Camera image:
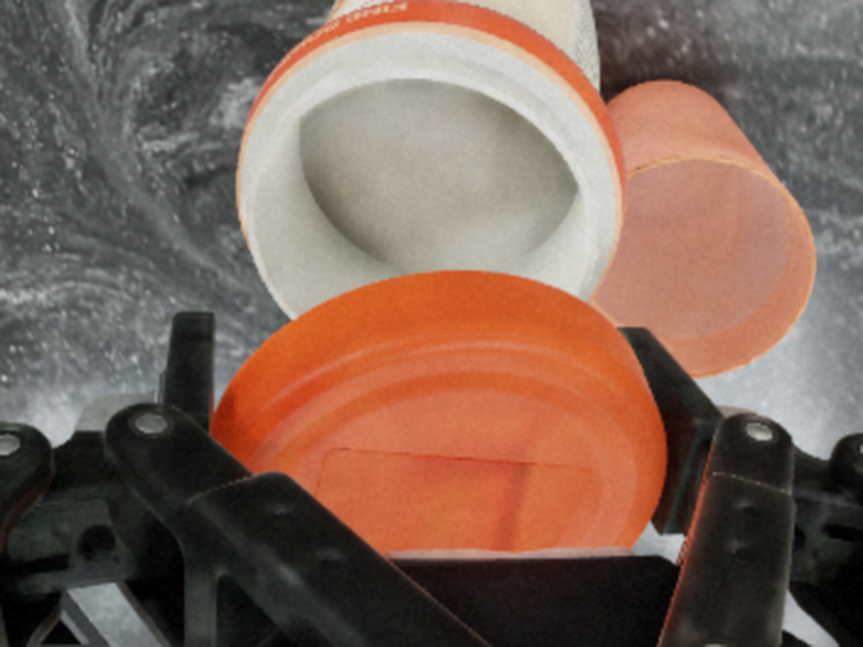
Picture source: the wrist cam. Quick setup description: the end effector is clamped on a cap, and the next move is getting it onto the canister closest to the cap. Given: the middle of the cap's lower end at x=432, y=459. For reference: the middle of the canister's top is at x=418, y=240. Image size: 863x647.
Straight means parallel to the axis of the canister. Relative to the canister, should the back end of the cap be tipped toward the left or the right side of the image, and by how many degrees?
Toward the left side, 16 degrees
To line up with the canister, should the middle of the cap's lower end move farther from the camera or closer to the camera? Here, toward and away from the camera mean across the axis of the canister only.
Closer
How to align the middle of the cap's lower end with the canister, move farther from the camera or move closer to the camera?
Closer
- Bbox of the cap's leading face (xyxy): [206, 267, 647, 595]
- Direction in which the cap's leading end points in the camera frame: [0.01, -0.60, 0.80]
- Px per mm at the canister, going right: 5.6
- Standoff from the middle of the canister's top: 31.8 mm
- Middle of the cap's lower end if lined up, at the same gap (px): x=391, y=345
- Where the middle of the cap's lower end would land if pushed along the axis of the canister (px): x=453, y=344
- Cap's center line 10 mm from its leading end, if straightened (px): x=423, y=502
